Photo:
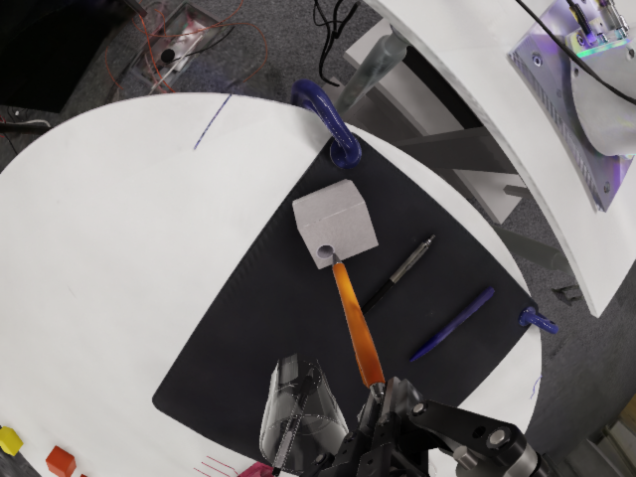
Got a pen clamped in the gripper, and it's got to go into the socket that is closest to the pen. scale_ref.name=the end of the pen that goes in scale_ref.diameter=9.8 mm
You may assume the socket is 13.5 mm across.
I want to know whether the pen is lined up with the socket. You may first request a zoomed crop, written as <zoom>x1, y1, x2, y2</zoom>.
<zoom>290, 200, 390, 300</zoom>
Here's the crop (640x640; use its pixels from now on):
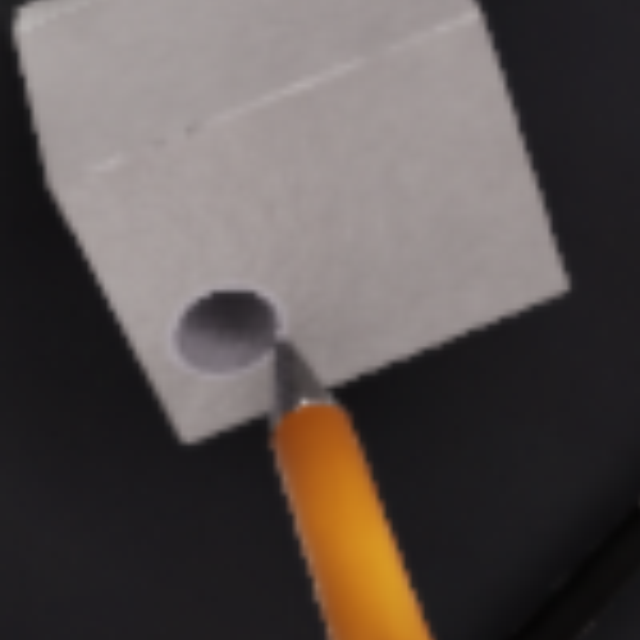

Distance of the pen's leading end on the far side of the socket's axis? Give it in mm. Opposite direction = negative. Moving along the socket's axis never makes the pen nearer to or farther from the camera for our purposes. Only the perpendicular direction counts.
4.2

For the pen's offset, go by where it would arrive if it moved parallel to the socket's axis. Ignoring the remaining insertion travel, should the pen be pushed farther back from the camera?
No.

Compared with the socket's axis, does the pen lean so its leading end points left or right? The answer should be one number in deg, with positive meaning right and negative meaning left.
1

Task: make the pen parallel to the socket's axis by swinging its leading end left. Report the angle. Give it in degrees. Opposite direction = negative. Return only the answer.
1

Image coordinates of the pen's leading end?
(281, 344)

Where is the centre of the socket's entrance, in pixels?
(226, 331)

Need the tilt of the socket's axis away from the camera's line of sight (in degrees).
40°

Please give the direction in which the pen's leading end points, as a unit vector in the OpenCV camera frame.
[-0.16, -0.57, 0.81]

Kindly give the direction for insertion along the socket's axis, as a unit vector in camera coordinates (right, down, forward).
[-0.18, -0.58, 0.80]

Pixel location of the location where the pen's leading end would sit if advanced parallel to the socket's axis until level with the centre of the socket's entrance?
(280, 340)

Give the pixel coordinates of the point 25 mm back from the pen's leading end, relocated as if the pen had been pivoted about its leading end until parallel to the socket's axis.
(327, 474)
